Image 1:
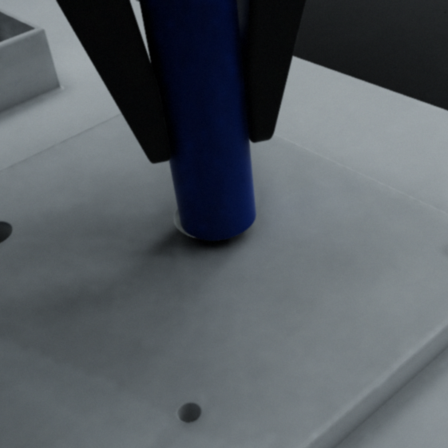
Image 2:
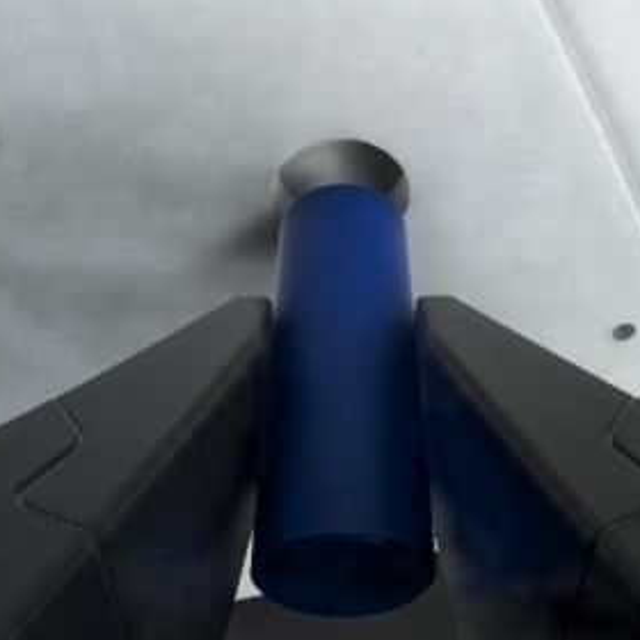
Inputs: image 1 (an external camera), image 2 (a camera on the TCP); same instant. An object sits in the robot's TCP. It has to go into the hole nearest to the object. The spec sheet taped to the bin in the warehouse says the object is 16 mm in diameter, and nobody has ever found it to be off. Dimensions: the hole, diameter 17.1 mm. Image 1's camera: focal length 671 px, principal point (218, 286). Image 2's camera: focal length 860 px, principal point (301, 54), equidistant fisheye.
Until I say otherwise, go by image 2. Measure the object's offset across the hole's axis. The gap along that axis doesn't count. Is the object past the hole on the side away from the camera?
Yes

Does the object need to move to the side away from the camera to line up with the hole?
No
